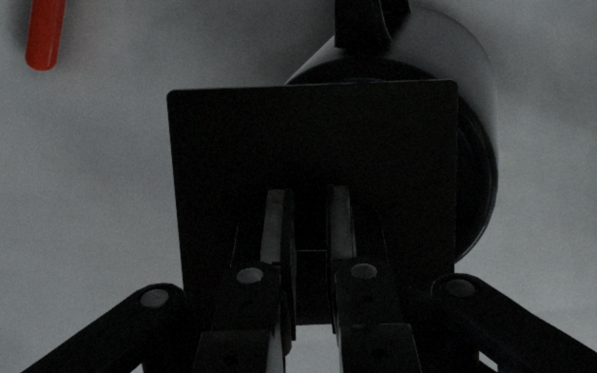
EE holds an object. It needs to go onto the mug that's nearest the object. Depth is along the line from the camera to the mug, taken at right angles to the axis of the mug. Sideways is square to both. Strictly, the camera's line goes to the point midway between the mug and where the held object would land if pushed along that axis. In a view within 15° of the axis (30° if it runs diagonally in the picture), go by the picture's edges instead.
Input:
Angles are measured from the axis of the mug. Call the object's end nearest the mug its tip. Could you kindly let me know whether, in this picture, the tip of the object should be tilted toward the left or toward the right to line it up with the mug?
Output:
The tip should be tilted toward the right.

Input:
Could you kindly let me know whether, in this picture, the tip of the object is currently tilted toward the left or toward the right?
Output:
The tip is tilted toward the left.

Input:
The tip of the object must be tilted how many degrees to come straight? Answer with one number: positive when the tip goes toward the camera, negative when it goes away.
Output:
+12°

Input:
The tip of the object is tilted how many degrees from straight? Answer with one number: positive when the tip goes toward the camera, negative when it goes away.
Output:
-12°
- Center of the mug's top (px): (367, 181)
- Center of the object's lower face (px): (316, 218)
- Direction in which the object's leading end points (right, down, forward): [-0.02, -0.25, 0.97]
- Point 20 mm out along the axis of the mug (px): (355, 209)
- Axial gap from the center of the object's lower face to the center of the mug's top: 36 mm
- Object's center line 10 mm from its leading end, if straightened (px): (307, 235)
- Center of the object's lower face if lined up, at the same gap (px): (345, 234)
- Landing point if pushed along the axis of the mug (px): (342, 168)
